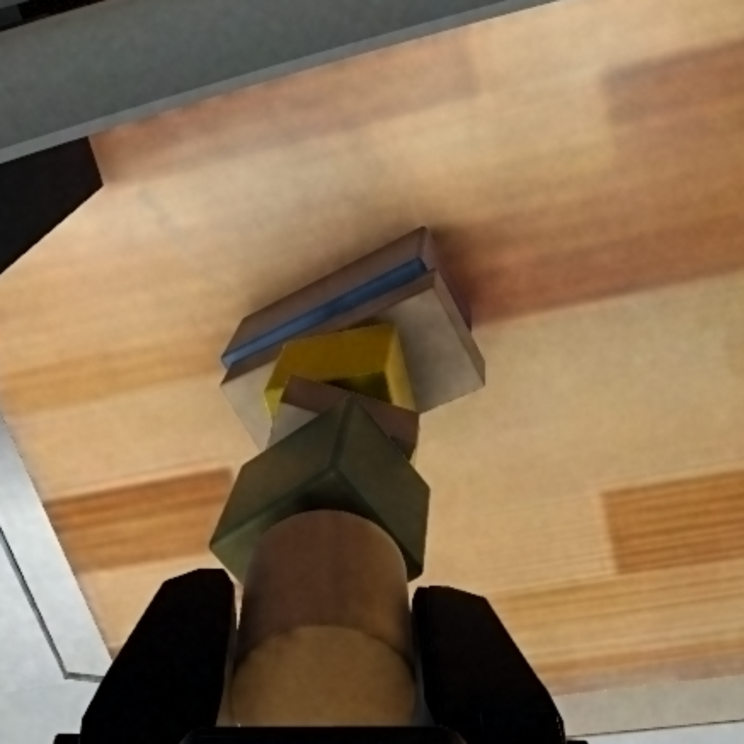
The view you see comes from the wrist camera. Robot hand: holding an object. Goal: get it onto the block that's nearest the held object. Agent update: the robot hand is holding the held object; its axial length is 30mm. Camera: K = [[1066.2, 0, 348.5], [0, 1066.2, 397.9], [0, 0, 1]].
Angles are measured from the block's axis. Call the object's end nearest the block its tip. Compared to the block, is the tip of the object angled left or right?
Left.

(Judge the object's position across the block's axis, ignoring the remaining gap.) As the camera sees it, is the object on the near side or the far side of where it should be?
the near side

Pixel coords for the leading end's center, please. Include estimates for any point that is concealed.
[326, 576]

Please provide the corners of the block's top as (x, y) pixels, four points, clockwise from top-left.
[203, 548], [333, 466], [426, 576], [296, 649]

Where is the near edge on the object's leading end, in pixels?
[342, 509]

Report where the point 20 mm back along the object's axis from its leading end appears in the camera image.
[324, 652]

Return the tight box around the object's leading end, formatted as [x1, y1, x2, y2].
[245, 508, 405, 639]

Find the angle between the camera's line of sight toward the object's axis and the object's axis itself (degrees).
36°

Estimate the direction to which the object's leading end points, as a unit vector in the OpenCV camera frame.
[-0.01, -0.45, 0.89]

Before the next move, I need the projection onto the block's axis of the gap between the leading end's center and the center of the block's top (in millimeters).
7.0 mm

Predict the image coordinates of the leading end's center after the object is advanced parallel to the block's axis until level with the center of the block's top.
[331, 553]
